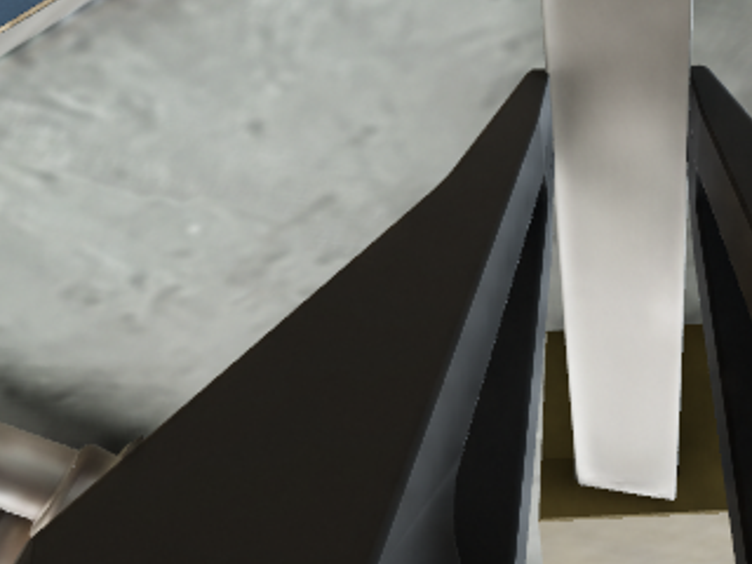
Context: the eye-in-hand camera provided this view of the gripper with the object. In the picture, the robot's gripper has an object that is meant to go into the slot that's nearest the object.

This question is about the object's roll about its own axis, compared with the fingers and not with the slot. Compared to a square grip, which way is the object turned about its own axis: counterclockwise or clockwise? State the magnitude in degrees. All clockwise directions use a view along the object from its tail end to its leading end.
9° clockwise
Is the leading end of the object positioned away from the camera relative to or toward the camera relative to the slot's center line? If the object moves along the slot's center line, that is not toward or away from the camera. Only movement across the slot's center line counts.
toward
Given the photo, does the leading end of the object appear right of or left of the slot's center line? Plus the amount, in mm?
0.1 mm right
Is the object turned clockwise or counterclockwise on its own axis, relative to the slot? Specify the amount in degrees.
11° clockwise
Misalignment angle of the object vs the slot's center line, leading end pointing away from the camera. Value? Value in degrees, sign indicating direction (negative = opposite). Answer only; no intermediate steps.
0
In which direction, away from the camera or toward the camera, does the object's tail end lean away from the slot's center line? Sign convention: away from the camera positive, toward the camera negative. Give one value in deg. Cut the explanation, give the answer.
0
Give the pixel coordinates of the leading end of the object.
(627, 479)
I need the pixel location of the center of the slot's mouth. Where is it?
(626, 460)
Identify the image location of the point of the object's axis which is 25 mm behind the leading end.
(625, 397)
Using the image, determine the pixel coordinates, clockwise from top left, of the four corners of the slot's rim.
(574, 445), (676, 440), (680, 476), (574, 481)
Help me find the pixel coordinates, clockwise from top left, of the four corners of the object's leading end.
(581, 458), (676, 473), (675, 501), (577, 485)
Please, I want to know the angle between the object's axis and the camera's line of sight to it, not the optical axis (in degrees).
28
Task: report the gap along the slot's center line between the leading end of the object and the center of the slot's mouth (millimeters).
0.0
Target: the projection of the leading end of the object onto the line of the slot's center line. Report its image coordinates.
(626, 460)
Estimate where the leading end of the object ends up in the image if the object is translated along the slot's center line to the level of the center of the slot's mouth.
(627, 479)
